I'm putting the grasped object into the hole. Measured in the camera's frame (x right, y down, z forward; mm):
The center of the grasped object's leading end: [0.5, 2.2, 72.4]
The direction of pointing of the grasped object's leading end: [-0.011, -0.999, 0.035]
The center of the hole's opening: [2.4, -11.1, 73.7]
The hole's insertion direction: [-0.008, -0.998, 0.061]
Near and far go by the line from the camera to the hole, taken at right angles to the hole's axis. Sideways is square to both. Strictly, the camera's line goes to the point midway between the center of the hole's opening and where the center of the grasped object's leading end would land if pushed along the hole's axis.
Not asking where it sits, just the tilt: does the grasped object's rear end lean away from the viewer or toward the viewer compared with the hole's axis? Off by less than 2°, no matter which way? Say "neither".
neither
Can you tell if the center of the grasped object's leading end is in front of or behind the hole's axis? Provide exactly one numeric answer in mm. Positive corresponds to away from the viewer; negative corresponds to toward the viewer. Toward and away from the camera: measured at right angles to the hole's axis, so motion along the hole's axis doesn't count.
-0.5
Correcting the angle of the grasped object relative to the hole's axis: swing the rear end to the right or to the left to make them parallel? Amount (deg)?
Left, 0.1°
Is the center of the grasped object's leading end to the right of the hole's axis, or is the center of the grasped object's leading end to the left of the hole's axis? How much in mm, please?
Left, 2.0 mm
